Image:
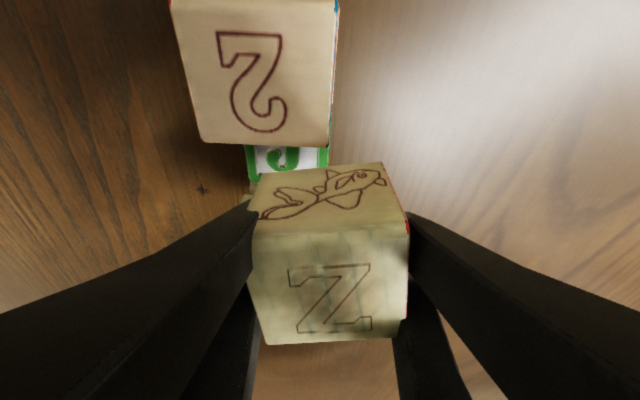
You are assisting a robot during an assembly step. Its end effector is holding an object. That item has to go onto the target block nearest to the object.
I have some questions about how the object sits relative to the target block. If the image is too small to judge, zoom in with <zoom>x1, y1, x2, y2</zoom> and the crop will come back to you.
<zoom>200, 50, 510, 360</zoom>
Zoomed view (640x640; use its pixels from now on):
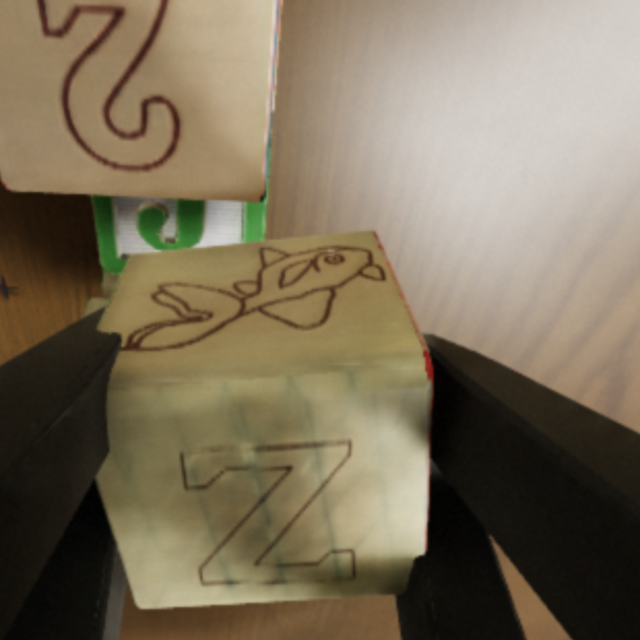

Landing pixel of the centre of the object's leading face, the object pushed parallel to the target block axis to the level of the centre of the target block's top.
(263, 220)

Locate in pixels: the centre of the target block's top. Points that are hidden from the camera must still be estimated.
(179, 208)

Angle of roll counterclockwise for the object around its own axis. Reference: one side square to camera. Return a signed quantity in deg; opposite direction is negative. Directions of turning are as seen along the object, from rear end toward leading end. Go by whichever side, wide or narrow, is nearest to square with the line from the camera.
5

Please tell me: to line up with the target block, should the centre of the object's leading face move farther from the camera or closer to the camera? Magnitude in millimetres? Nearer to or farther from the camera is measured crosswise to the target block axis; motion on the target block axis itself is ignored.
0.4 mm closer

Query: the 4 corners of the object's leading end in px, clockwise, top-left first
(131, 249), (374, 225), (376, 415), (172, 431)

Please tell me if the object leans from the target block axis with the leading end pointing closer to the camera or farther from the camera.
Farther

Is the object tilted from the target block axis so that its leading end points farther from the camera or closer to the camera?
Farther

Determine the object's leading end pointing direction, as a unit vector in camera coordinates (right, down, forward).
[0.02, -0.49, 0.87]

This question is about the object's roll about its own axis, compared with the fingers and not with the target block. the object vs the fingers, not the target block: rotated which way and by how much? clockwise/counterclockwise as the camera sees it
counterclockwise, 9°

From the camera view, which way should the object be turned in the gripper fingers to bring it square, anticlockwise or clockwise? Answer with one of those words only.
clockwise

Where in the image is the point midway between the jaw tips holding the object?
(266, 369)

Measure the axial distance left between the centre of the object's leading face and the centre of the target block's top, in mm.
30.6

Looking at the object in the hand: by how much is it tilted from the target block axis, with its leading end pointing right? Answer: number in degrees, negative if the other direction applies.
1

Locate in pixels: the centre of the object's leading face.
(263, 338)

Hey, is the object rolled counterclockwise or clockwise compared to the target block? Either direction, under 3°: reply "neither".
Counterclockwise

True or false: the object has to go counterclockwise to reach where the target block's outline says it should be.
False.

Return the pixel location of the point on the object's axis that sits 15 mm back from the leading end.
(263, 408)

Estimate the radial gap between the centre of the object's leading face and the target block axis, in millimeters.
14.8
